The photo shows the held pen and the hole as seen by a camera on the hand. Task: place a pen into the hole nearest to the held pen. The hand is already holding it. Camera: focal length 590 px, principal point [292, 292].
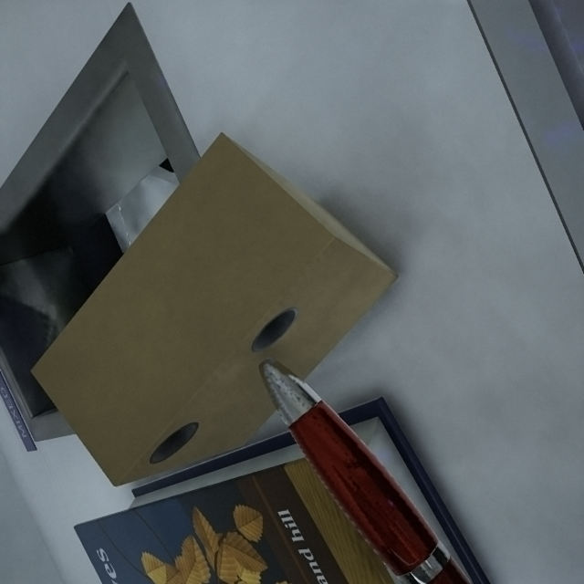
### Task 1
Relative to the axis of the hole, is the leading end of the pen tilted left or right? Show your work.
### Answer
Leading end at [264, 361]
50 mm back along its center line: [407, 544]
If it were straight, that would be at [425, 537]
The difference has a component of 19.5 px left
At about 4.86 px/mm, that's 19.5 / 4.86 = 4.0 mm
Its back end leans asin(4.0 / 50) = 5° that way, so its leading end points right
Final answer: Right

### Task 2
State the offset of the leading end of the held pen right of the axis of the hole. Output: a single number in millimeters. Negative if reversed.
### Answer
-6.9

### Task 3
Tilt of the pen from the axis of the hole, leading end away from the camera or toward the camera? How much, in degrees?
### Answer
9 degrees toward

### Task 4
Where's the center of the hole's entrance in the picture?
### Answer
[275, 329]

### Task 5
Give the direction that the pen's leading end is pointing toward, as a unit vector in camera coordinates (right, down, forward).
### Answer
[-0.62, -0.76, 0.19]

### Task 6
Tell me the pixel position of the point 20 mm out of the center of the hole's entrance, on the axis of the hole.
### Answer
[334, 392]

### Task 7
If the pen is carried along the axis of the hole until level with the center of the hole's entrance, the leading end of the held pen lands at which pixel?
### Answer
[253, 350]
